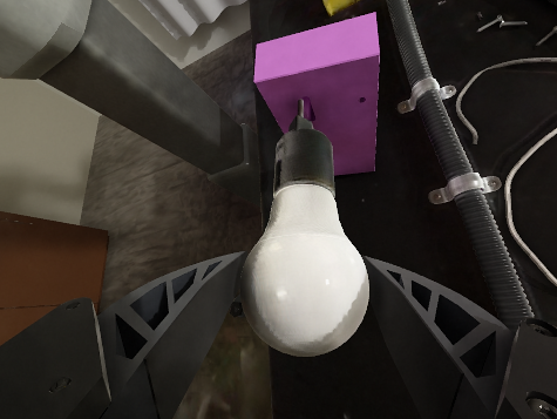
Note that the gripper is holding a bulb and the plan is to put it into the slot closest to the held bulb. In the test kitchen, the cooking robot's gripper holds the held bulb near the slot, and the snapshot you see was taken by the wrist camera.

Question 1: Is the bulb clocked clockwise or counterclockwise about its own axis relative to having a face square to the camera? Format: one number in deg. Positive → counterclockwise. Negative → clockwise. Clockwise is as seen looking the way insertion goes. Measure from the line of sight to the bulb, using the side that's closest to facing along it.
+14
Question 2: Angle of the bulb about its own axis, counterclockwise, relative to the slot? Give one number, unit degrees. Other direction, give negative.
0
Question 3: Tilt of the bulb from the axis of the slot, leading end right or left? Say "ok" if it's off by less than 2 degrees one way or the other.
ok
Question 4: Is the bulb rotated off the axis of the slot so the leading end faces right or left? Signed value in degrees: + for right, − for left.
0
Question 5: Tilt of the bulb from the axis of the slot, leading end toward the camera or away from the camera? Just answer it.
Away
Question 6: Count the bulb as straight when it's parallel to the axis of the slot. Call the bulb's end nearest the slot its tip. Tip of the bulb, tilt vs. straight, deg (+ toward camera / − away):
-8°
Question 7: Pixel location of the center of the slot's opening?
(309, 109)
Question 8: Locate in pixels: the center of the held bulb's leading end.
(304, 112)
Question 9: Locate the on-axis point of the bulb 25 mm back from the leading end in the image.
(304, 143)
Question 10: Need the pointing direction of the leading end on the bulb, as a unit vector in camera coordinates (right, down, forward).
[0.01, -0.91, 0.41]
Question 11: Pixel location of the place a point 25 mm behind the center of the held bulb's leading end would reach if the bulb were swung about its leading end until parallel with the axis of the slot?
(304, 146)
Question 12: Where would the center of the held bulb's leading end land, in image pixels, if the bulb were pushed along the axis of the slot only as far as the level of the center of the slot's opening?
(304, 110)
